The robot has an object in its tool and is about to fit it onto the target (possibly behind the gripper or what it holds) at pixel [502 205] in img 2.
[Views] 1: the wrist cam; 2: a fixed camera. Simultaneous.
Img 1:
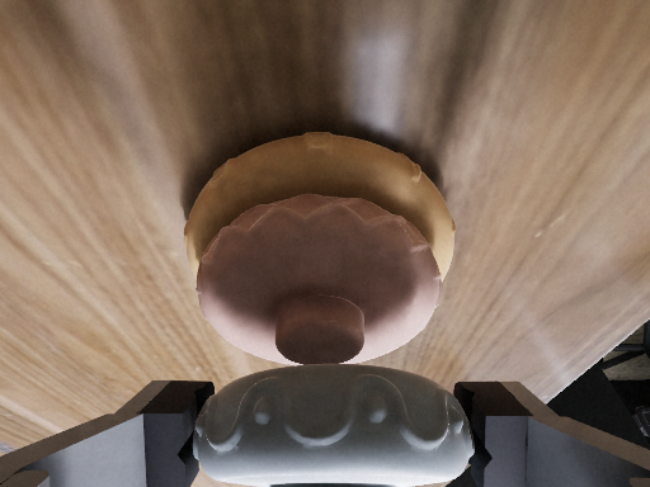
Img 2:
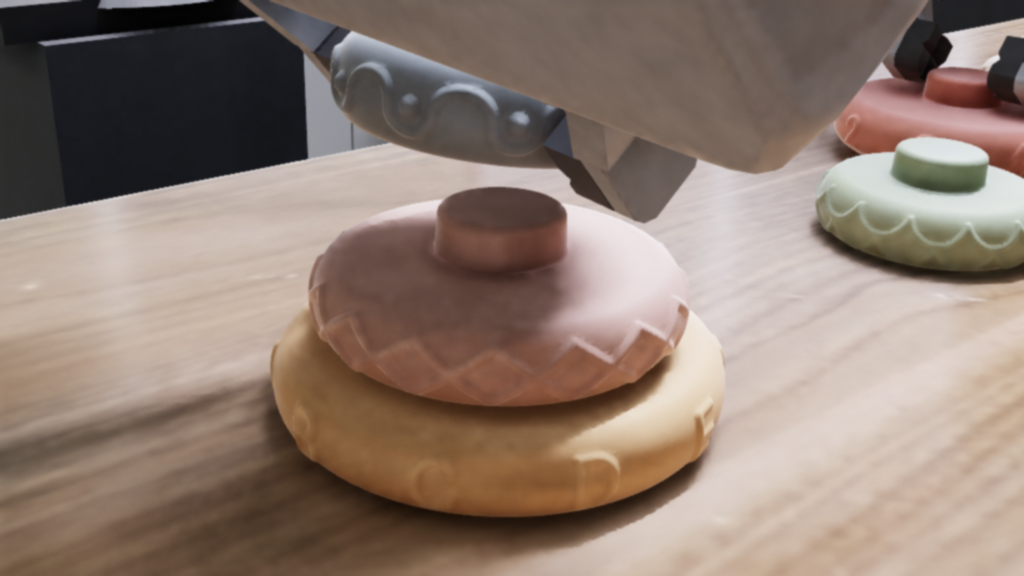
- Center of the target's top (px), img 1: [319, 347]
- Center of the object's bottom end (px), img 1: [332, 397]
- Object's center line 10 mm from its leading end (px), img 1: [332, 443]
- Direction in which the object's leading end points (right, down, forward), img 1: [0.00, -0.78, 0.63]
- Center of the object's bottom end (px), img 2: [486, 133]
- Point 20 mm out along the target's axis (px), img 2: [505, 106]
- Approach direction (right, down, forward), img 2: [-0.03, 0.91, 0.41]
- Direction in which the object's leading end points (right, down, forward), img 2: [-0.14, 0.93, 0.34]
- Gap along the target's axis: 14.4 mm
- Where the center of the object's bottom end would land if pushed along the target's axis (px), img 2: [484, 203]
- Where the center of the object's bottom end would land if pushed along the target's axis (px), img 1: [330, 344]
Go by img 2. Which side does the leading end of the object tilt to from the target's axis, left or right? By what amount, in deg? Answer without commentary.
6 degrees left
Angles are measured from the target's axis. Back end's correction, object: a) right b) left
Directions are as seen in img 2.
b
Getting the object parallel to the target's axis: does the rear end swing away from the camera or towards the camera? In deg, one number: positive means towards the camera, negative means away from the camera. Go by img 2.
4
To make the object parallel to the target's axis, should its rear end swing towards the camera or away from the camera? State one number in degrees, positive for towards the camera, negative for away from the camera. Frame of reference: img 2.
4
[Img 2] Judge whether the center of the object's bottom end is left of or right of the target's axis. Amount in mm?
3.5 mm left
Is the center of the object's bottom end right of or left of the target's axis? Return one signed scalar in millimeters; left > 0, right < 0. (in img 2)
3.5
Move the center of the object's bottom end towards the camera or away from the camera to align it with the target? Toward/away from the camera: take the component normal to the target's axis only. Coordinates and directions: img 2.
Towards
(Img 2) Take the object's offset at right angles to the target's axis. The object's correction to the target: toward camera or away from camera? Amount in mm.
Toward camera, 1.2 mm.
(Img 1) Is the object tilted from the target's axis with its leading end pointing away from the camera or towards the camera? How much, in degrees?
7 degrees towards
